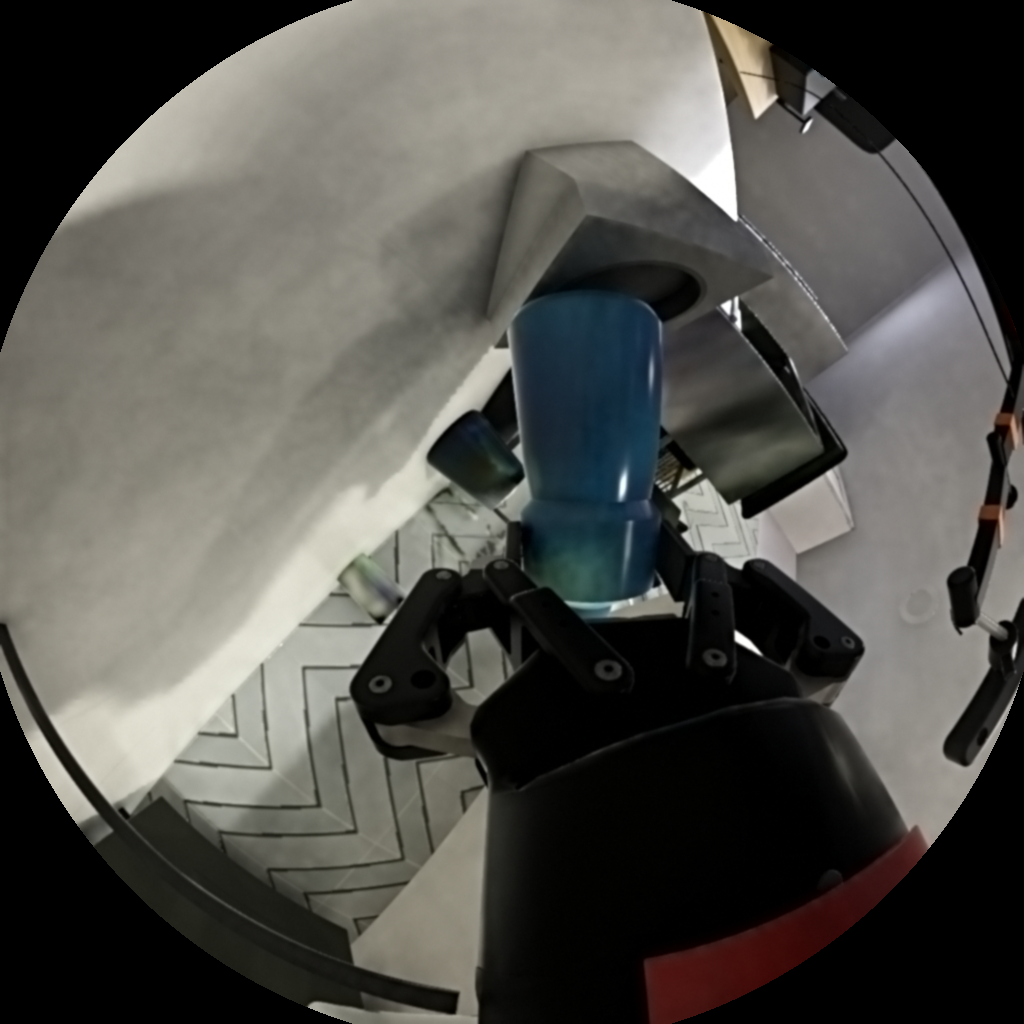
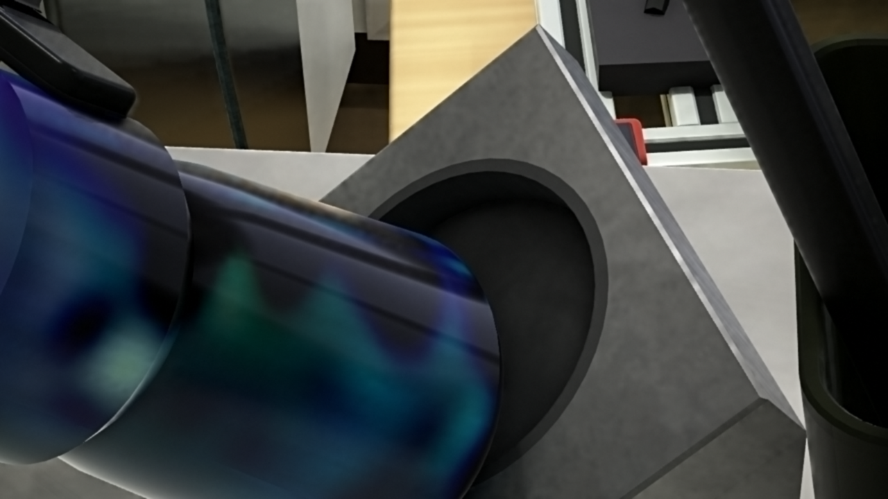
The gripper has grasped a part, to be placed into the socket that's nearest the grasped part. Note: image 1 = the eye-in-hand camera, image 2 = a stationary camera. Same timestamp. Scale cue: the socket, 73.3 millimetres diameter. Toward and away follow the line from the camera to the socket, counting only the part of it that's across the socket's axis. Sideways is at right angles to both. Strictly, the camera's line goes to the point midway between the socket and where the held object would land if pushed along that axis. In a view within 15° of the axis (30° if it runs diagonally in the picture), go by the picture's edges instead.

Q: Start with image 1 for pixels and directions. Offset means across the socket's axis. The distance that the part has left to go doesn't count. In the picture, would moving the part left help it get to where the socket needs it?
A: No

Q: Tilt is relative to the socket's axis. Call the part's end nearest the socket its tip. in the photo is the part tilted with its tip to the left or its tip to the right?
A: right

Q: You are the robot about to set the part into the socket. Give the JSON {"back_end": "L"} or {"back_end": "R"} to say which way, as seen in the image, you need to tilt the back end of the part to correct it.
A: {"back_end": "R"}
